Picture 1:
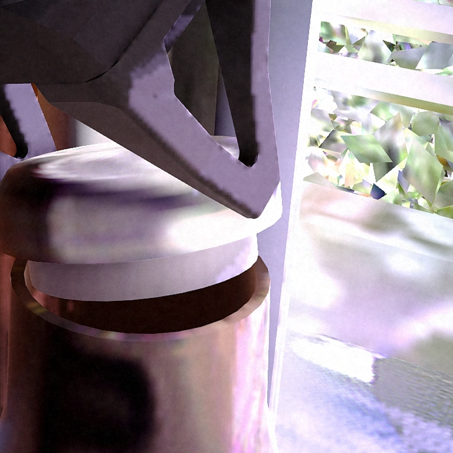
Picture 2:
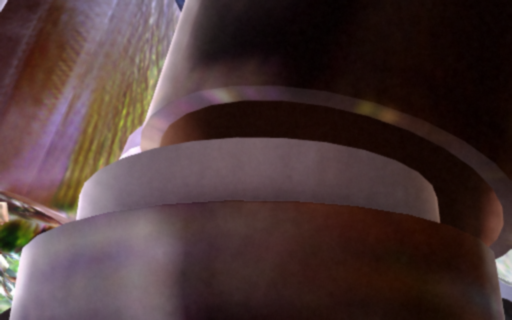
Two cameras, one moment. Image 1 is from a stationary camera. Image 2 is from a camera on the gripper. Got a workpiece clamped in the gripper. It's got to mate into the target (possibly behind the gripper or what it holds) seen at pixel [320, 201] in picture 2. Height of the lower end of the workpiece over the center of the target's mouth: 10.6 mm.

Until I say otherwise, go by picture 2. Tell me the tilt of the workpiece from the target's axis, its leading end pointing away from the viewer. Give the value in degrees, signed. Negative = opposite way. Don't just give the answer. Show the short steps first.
If it were straight, the workpiece would be seen about 68° from end-on
It's seen about 71° from end-on
Its tail end leans 71 - 68 = 3° away from the viewer, so its leading end points toward the viewer
Final answer: -3
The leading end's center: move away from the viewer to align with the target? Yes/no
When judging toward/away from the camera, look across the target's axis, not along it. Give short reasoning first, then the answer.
Picture 2: leading end at (257, 214), target at (320, 201)
Picture 1: leading end at (145, 264), target at (142, 271)
Let g be the gap along the axis, d the offset away from picture 2's camera, and s the offset to the right in picture 2
s ≈ -11.5 mm
In picture 2 it looks 5.3 mm out along the axis: 0.91 g + 0.42 d + 0.02 s = 5.3
In picture 1 it looks 0.8 mm across the axis (right is positive): 0.73 d - 0.69 s = 0.8
Solving: g = 10.6 mm, d = -9.8 mm
Final answer: Yes
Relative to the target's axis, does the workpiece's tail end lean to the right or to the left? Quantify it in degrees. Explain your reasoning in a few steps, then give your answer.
Leading end at (257, 214)
10 mm back along its center line: (257, 266)
If it were straight, that would be at (243, 263)
The difference has a component of 13.9 px to the right
At about 5.44 px/mm, that's 13.9 / 5.44 = 2.6 mm
Its tail end leans asin(2.6 / 10) = 15° that way, so its leading end points to the left
Final answer: 15° right
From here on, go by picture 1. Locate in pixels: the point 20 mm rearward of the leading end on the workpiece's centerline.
(137, 197)
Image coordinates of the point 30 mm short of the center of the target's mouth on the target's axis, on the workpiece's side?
(145, 182)
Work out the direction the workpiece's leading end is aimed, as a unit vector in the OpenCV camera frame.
[0.09, 0.97, 0.24]
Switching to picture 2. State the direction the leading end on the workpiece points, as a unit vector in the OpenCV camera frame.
[0.01, -0.91, 0.41]
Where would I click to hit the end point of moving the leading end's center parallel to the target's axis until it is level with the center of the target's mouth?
(271, 167)
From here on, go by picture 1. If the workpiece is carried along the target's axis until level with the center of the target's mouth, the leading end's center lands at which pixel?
(144, 295)
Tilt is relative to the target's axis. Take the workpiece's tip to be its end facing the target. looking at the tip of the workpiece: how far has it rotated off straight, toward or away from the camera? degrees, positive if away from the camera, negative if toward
-13°
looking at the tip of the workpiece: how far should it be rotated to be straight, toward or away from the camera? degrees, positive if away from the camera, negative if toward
+13°
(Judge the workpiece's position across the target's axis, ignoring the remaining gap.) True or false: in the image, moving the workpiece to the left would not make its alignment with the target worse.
True
